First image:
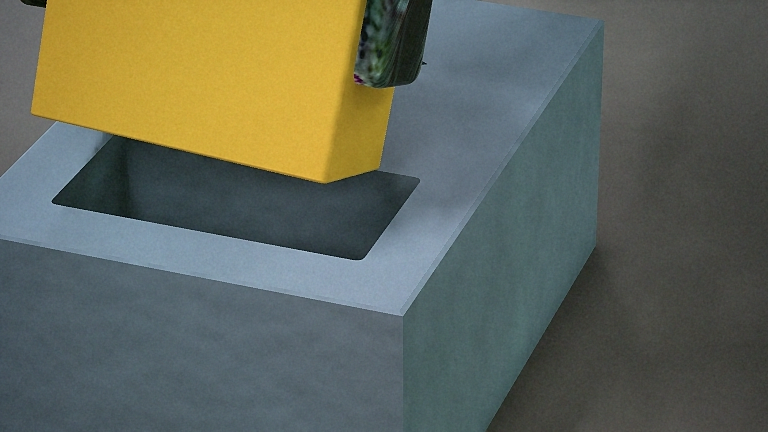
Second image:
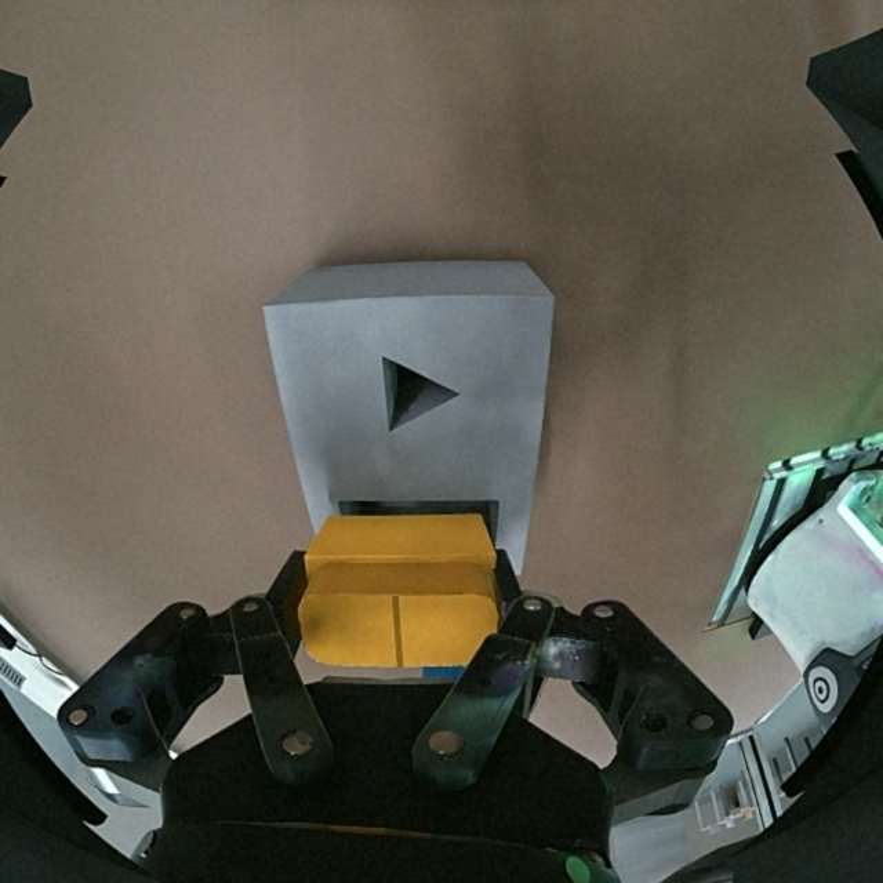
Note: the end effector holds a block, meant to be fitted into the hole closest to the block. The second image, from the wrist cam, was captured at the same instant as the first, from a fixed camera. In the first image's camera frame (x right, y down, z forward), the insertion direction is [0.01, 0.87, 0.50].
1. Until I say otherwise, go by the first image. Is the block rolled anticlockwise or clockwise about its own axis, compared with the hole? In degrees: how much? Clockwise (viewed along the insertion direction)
1 deg clockwise
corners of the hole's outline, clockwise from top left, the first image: [122, 125], [422, 178], [361, 261], [48, 203]
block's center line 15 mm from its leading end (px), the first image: [219, 66]
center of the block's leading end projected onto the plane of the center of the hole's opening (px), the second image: [406, 532]
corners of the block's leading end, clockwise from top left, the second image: [326, 515], [481, 513], [480, 582], [334, 584]
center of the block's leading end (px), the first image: [206, 142]
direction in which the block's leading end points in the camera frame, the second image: [-0.04, -0.20, 0.98]
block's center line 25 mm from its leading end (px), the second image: [402, 581]
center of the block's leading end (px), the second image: [405, 551]

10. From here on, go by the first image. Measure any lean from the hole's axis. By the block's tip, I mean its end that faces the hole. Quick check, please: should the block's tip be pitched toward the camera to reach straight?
No

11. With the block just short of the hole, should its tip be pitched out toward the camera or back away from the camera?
Back away from the camera

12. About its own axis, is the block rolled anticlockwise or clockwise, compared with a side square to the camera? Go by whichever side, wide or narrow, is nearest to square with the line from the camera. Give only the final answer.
clockwise
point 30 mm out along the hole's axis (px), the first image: [231, 53]
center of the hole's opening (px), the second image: [419, 531]
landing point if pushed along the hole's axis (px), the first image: [208, 188]
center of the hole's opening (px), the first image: [237, 190]

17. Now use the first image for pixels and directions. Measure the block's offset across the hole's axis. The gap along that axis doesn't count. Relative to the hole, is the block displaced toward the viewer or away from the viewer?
Away from the viewer

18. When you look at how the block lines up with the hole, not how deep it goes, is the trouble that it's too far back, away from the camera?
Yes
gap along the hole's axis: 10.4 mm

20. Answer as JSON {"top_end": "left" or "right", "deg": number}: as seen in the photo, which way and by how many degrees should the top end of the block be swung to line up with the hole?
{"top_end": "left", "deg": 12}
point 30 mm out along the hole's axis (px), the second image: [416, 587]
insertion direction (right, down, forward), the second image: [0.01, -0.56, 0.83]
